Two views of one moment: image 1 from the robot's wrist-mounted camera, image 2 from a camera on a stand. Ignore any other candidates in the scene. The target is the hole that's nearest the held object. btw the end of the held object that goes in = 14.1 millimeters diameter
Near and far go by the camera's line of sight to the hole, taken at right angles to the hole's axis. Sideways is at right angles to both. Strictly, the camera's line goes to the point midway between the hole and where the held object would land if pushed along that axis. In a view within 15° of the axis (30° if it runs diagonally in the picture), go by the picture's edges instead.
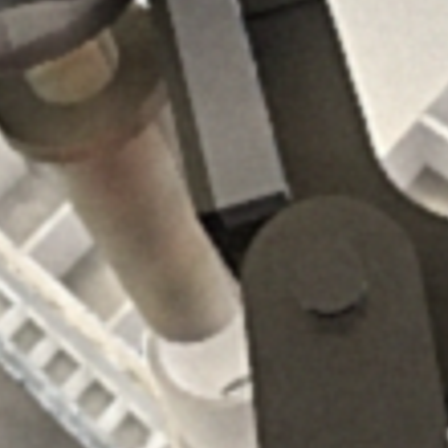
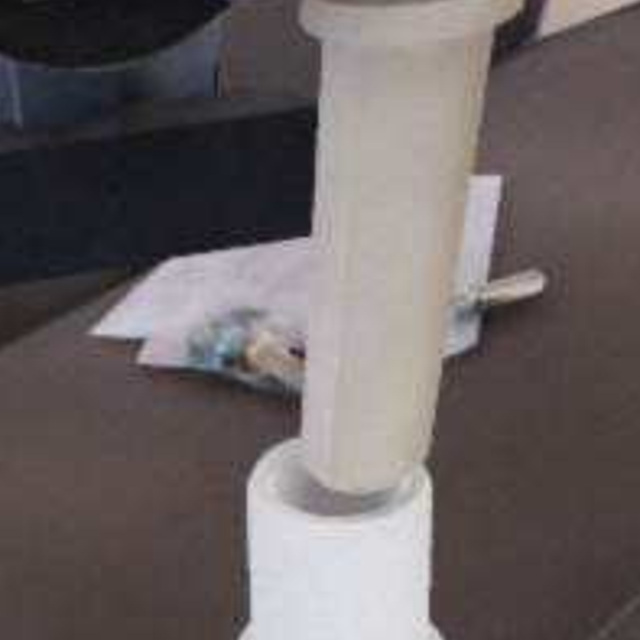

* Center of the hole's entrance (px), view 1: (216, 336)
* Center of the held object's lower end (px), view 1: (197, 304)
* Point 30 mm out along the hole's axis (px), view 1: (171, 240)
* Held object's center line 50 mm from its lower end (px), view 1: (94, 76)
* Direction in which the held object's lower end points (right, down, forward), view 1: [0.17, 0.62, 0.77]
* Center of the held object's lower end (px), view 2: (361, 466)
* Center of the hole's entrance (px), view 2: (338, 475)
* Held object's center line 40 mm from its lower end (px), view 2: (383, 103)
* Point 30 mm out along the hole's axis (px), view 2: (335, 217)
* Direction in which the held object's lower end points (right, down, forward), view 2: [0.08, 0.75, 0.66]
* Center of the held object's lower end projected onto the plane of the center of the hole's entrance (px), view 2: (361, 489)
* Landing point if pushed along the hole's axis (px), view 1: (201, 312)

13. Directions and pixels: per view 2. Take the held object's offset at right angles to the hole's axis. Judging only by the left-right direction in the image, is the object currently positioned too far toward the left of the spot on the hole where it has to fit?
No

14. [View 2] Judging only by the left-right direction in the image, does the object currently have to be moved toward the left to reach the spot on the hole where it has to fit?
Yes

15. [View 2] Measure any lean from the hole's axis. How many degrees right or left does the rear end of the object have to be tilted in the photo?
2° left.

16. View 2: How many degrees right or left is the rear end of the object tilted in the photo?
2° right.

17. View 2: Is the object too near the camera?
Yes

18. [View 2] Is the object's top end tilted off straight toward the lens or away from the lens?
Toward the lens, 4 degrees.

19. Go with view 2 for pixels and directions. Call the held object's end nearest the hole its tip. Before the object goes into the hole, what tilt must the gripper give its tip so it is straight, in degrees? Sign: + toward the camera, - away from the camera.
+4°
